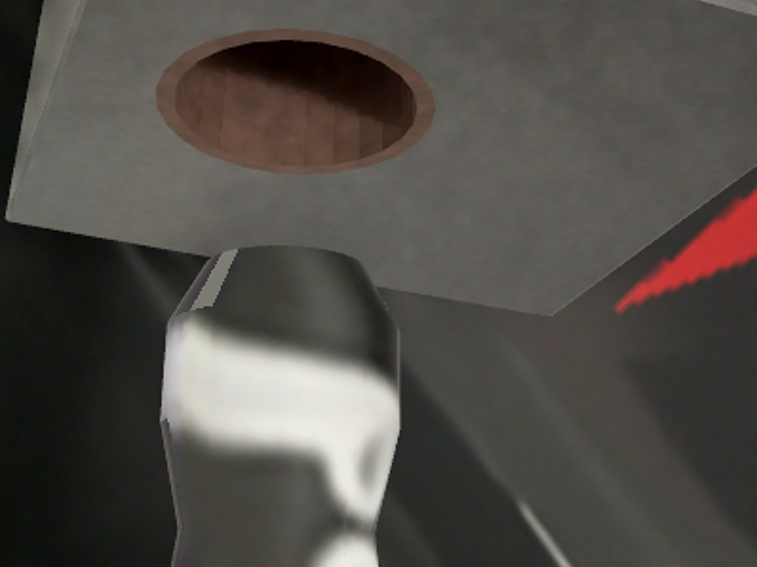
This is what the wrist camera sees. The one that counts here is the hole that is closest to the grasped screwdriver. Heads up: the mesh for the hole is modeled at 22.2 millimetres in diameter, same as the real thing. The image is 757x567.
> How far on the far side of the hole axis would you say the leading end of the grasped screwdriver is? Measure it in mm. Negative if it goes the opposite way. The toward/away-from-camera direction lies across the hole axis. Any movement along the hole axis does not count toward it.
2.2

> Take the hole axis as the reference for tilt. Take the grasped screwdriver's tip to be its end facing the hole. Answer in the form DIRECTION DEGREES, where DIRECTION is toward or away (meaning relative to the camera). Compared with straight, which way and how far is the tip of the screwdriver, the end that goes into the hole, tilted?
toward 8

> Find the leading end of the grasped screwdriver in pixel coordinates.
(285, 268)

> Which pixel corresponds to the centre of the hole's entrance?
(295, 108)

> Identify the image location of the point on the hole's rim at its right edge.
(416, 115)

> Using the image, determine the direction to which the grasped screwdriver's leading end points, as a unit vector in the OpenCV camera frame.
[0.01, -0.93, 0.37]

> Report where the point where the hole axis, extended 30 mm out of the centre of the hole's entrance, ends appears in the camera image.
(278, 426)

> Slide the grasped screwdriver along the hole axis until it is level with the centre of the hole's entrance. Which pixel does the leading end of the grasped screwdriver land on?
(294, 120)

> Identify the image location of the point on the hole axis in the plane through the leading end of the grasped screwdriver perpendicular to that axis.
(287, 257)
